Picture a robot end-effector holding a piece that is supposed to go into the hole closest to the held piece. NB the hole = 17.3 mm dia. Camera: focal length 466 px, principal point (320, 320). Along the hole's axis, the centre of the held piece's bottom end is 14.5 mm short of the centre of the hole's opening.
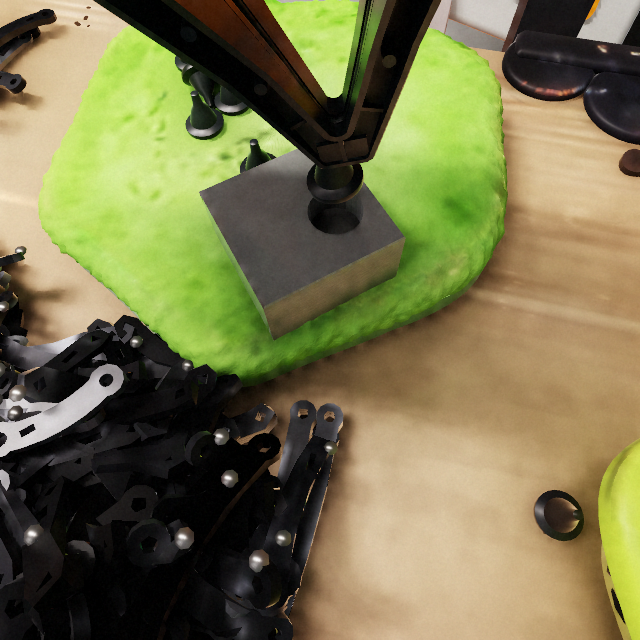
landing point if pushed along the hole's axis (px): (335, 214)
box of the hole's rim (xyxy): [307, 188, 363, 234]
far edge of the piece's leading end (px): (336, 161)
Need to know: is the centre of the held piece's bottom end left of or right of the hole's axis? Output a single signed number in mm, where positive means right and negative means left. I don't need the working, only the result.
0
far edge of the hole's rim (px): (335, 187)
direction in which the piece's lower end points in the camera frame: [0.19, 0.40, 0.90]
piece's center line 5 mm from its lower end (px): (333, 171)
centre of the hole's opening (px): (335, 210)
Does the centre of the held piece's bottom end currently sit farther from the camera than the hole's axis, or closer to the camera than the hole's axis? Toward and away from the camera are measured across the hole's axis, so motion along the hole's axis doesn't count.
closer
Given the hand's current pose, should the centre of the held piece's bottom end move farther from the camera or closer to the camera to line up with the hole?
farther
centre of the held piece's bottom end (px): (336, 183)
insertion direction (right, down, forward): [0.03, 0.40, 0.92]
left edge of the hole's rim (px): (307, 210)
